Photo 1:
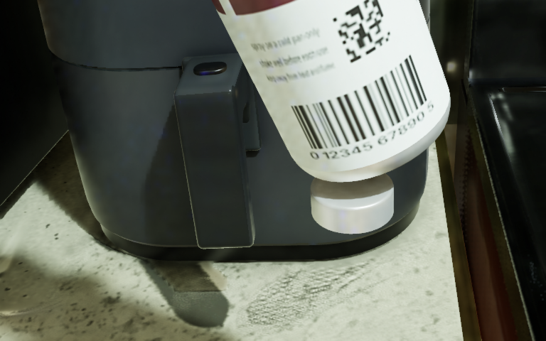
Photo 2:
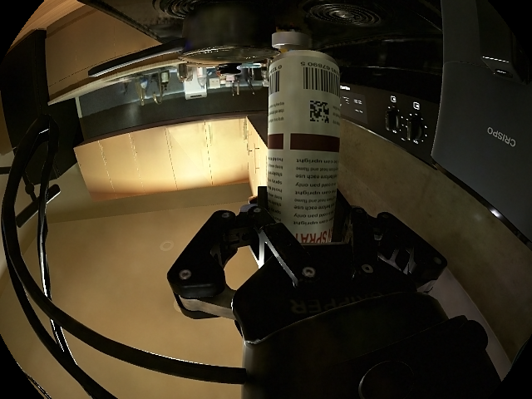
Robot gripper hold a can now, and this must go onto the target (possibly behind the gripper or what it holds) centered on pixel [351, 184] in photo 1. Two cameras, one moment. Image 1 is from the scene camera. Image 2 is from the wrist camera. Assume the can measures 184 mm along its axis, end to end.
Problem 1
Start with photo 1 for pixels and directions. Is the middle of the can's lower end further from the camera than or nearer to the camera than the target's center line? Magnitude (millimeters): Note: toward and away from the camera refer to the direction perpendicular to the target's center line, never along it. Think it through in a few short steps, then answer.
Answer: Photo 1: leading end at (372, 132), target at (351, 184)
Photo 2: leading end at (304, 63), target at (290, 47)
Let g be the gap along the axis, d the offset away from photo 1's camera, and s the offset to the right in photo 1
s ≈ 6.7 mm
In photo 1 it looks 16.4 mm out along the axis: 0.85 g + 0.53 d - 0.01 s = 16.4
In photo 2 it looks 10.8 mm across the axis (right is positive): 0.96 d - 0.27 s = 10.8
Solving: g = 11.2 mm, d = 13.1 mm
Answer: further, 13.1 mm
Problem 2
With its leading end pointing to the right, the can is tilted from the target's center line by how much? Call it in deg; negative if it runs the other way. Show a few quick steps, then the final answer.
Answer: Leading end at (372, 132)
30 mm back along its center line: (338, 52)
If it were straight, that would be at (371, 42)
The difference has a component of 33.3 px to the left
At about 3.4 px/mm, that's 33.3 / 3.4 = 9.8 mm
Its tail end leans asin(9.8 / 30) = 19° that way, so its leading end points to the right
Answer: 19
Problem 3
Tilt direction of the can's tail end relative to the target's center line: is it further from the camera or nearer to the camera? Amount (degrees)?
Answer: nearer, 5°
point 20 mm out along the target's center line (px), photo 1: (350, 127)
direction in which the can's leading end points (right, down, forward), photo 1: [0.41, 0.76, 0.50]
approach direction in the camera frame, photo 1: [0.08, 0.86, 0.51]
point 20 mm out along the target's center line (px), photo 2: (289, 73)
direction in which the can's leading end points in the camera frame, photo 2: [0.02, -0.97, -0.24]
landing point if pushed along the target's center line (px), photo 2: (304, 50)
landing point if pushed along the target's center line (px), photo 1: (372, 162)
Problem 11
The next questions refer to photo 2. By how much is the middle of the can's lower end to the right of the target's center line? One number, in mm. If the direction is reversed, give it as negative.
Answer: 10.5
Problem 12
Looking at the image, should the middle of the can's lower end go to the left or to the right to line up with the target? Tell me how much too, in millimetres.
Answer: left, 10.5 mm
